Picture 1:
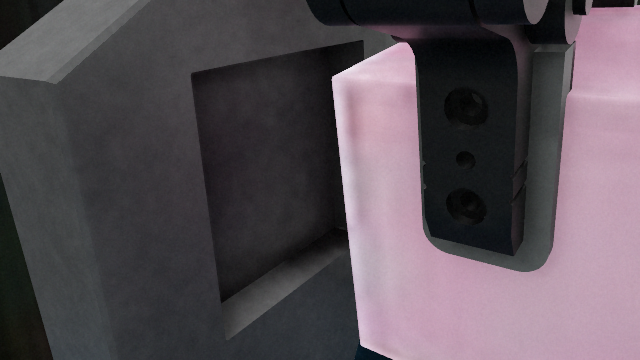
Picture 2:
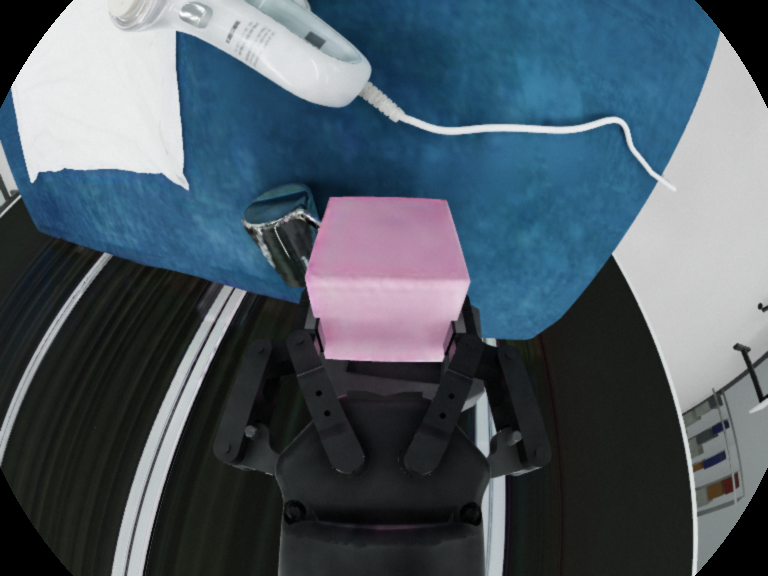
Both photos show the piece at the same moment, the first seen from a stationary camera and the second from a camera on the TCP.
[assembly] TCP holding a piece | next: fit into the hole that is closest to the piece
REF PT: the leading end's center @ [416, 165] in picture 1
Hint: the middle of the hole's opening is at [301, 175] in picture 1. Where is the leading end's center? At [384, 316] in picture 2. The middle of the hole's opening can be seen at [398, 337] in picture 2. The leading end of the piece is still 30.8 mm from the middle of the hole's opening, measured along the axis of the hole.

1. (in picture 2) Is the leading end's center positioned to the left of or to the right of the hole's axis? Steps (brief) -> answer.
Leading end at [384, 316], hole at [398, 337]
Gap along the axis ≈ 30.8 mm
Pushed straight in, it lands at [383, 341]
Its miss has a component of 14.7 px to the left
Scale that way ≈ 1.34 px/mm
Offset = 14.7 / 1.34 = 11.0 mm
Answer: Left

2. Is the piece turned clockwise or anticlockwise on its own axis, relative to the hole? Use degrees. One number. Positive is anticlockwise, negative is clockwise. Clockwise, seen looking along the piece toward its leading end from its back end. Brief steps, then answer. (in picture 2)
Across its leading end, its midline runs from [331, 314] to [437, 317]
Matched to the hole, that would run from [333, 309] to [437, 322]
So it's rolled about 7° anticlockwise
Answer: 7

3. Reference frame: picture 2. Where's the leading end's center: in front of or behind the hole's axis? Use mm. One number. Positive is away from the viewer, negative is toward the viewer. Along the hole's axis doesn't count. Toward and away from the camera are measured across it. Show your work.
Picture 2: leading end at [384, 316], hole at [398, 337]
Picture 1: leading end at [416, 165], hole at [301, 175]
Let g be the gap along the axis, d the offset away from picture 2's camera, and s the offset to the right in picture 2
s ≈ -11.0 mm
In picture 2 it looks 12.9 mm out along the axis: 0.55 g + 0.84 d + 0.04 s = 12.9
In picture 1 it looks 29.4 mm out along the axis: 0.8 g + 0.28 d - 0.53 s = 29.4
Solving: g = 31.0 mm, d = -4.4 mm
Answer: -4.4

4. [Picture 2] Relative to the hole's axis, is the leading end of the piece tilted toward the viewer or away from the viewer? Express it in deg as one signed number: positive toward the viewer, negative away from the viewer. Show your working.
If it were straight, the piece would be seen about 37° from end-on
It's seen about 38° from end-on
Its back end leans 38 - 37 = 1° away from the viewer, so its leading end points toward the viewer
Answer: 1

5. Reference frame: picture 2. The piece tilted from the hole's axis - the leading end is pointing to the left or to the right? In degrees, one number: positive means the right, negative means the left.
0
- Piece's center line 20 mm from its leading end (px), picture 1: [491, 178]
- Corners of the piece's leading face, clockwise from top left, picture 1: [328, 76], [467, 6], [464, 213], [358, 346]
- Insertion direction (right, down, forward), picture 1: [-0.81, -0.17, 0.56]
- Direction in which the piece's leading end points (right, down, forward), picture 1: [-0.81, -0.18, 0.56]
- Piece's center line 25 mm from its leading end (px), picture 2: [385, 290]
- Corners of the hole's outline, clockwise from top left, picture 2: [360, 297], [445, 307], [443, 384], [342, 371]
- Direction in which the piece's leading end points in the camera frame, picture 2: [-0.03, 0.68, 0.73]
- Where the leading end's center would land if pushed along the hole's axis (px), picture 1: [322, 149]
